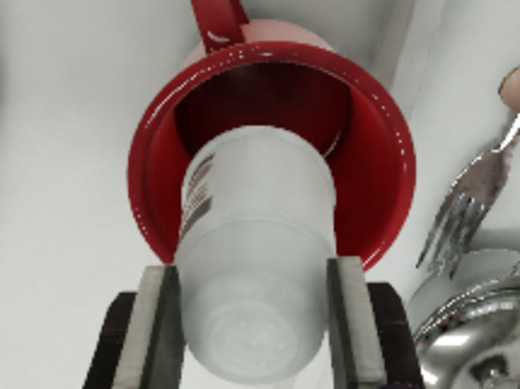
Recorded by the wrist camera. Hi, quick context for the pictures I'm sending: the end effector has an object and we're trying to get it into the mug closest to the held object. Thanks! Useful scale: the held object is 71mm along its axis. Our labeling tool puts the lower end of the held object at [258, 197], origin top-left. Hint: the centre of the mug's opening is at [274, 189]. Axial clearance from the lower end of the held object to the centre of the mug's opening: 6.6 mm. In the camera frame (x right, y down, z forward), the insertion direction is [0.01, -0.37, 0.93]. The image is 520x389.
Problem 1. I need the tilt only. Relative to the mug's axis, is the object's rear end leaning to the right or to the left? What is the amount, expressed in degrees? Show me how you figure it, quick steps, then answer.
Leading end at [258, 197]
50 mm back along its center line: [255, 288]
If it were straight, that would be at [259, 294]
The difference has a component of 3.7 px to the left
At about 4.4 px/mm, that's 3.7 / 4.4 = 0.8 mm
Its rear end leans asin(0.8 / 50) = 1° that way, so its leading end points to the right
Answer: Left, 1 degree
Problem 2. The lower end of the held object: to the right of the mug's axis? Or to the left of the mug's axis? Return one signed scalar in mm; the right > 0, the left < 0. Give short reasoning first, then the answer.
Leading end at [258, 197], mug at [274, 189]
Gap along the axis ≈ 6.6 mm
Pushed straight in, it lands at [258, 188]
Its miss has a component of 15.6 px to the left
Scale that way ≈ 3.24 px/mm
Offset = 15.6 / 3.24 = 4.8 mm
Answer: -4.8
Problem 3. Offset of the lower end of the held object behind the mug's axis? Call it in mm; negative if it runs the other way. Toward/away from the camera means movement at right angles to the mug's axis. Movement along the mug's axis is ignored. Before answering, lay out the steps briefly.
Leading end at [258, 197], mug at [274, 189]
Gap along the axis ≈ 6.6 mm
Pushed straight in, it lands at [258, 188]
Its miss has a component of 1.7 px toward the viewer
Scale that way ≈ 2.92 px/mm
Offset = 1.7 / 2.92 = 0.6 mm
Answer: -0.6
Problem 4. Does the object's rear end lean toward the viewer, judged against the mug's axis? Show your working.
If it were straight, the object would be seen about 26° from end-on
It's seen about 24° from end-on
Its rear end leans 26 - 24 = 2° toward the viewer, so its leading end points away from the viewer
Answer: Yes
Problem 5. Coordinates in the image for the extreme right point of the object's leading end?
[334, 195]
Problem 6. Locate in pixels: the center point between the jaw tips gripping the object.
[254, 293]
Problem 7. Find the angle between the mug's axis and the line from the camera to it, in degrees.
25 degrees
